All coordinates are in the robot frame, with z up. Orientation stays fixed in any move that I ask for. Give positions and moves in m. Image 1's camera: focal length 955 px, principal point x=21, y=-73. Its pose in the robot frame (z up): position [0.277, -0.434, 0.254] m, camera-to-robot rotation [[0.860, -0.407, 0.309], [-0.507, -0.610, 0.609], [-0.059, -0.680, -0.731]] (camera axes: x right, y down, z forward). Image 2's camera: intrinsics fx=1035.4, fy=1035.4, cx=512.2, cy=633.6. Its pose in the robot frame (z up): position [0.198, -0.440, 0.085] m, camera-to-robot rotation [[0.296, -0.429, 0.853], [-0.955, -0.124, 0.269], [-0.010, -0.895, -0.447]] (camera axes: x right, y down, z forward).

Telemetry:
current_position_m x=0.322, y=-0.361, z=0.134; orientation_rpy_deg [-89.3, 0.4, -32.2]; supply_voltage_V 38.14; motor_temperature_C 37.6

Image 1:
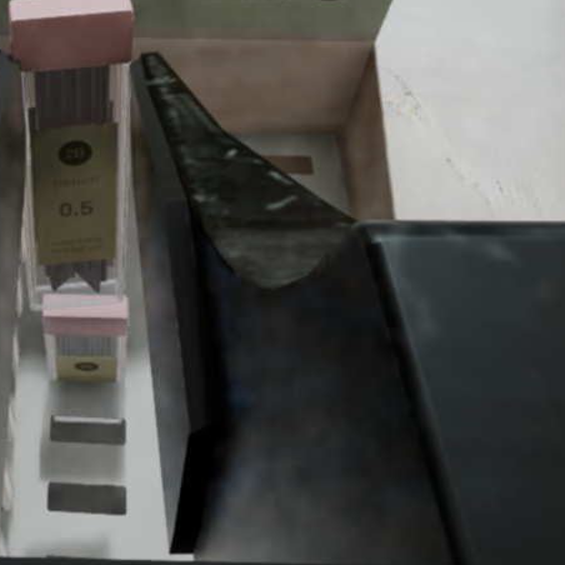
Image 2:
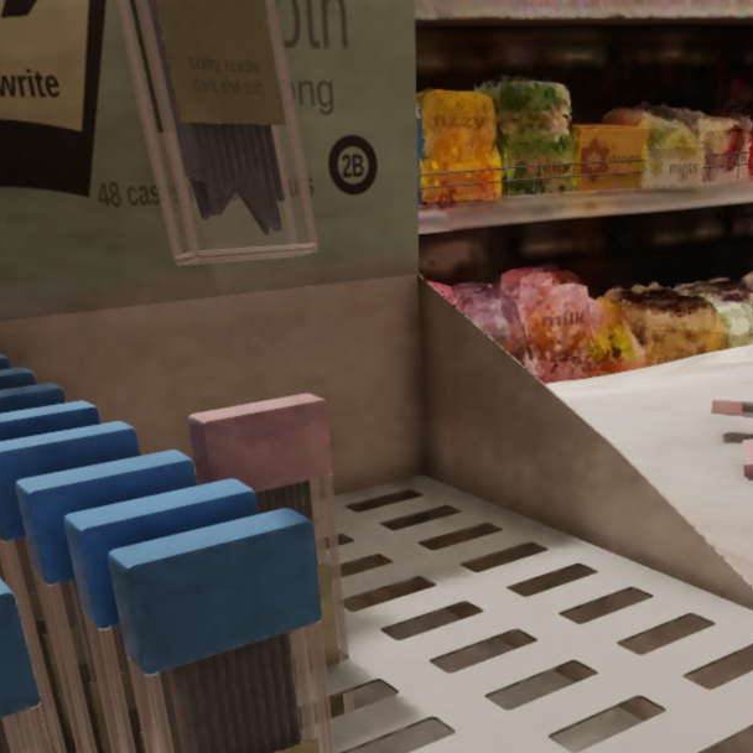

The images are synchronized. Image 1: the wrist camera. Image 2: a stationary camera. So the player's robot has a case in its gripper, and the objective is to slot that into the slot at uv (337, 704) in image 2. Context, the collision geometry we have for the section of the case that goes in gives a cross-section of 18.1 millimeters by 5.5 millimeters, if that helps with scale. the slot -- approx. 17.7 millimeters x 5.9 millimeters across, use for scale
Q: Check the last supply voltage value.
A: 38.14 V
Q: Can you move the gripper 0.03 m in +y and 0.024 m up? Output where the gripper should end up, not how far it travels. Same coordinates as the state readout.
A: x=0.322, y=-0.331, z=0.158
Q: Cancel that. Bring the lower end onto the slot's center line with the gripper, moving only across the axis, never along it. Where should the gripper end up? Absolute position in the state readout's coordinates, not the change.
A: x=0.319, y=-0.368, z=0.134
